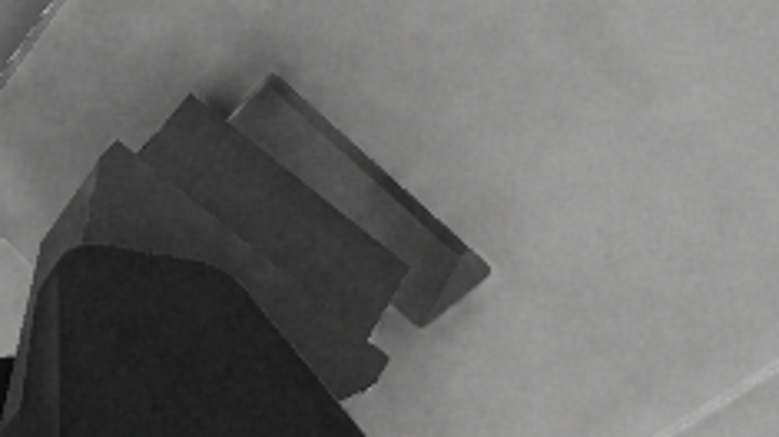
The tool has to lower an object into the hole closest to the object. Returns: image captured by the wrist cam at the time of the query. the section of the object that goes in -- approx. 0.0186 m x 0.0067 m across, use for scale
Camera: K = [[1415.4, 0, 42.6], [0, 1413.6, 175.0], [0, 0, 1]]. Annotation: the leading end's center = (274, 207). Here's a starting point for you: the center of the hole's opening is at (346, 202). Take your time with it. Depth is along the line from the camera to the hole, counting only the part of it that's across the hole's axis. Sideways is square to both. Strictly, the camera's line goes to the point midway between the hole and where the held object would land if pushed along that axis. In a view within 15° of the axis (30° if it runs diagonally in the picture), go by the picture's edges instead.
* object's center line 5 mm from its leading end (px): (244, 248)
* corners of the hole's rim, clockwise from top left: (272, 71), (492, 269), (418, 329), (209, 139)
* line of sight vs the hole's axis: 34°
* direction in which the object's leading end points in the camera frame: [0.51, -0.53, 0.68]
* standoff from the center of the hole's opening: 1.8 mm
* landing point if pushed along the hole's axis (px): (284, 195)
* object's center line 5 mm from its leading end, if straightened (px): (246, 242)

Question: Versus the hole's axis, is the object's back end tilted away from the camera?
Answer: yes

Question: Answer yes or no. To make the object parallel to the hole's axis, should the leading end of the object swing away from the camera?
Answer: yes

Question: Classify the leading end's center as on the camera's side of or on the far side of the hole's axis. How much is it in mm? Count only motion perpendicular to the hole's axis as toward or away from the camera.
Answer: far side, 2.6 mm

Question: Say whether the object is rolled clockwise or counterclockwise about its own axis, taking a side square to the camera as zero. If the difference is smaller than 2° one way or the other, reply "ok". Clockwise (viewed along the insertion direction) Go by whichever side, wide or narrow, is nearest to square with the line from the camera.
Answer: clockwise

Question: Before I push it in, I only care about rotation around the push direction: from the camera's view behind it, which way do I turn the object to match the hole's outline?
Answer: Clockwise

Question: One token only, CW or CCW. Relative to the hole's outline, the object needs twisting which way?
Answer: CW
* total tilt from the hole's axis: 7°
